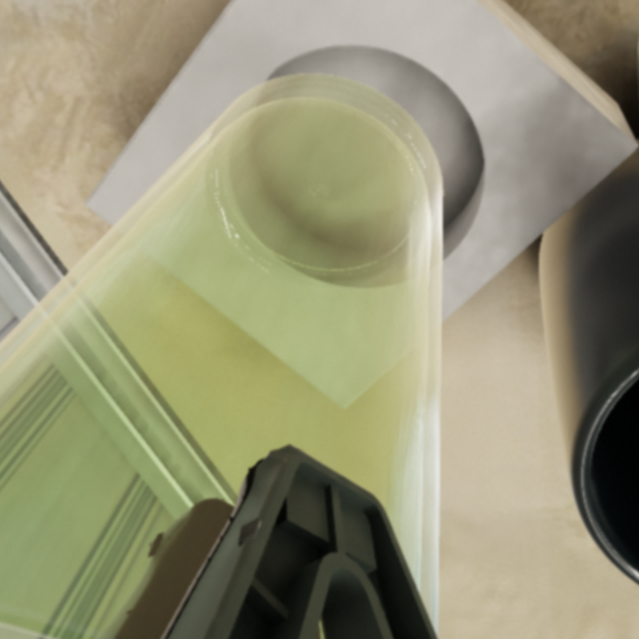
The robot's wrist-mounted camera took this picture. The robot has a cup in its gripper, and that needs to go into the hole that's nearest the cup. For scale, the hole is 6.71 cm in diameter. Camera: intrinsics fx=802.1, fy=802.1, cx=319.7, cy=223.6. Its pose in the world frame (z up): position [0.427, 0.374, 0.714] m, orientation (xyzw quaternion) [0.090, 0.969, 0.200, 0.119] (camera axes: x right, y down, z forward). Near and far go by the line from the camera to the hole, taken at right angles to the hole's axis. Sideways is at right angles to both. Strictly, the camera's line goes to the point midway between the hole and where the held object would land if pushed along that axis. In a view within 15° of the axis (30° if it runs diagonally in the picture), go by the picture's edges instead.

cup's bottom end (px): (322, 184)
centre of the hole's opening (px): (353, 174)
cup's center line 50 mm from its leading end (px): (271, 307)
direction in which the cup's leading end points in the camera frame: [0.21, -0.54, 0.82]
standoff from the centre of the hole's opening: 7.2 mm
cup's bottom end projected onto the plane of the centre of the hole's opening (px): (327, 174)
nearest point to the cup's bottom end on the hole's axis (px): (348, 184)
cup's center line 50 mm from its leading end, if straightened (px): (273, 276)
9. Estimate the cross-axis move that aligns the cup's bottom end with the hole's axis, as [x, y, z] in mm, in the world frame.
[-6.8, 0.9, 0.0]
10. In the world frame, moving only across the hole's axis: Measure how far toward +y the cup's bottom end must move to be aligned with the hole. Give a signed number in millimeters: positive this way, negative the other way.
0.9
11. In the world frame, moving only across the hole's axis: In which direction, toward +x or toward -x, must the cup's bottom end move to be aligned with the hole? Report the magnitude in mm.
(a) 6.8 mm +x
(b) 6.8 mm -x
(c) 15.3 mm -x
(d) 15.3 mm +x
b
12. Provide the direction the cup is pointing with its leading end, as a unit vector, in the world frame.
[-0.05, -0.14, -0.99]
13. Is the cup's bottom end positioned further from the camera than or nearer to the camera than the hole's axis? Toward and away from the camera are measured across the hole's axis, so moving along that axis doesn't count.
further
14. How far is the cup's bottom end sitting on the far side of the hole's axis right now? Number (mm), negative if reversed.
3.4
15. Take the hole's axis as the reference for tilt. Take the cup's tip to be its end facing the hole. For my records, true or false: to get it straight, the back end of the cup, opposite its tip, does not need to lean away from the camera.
True
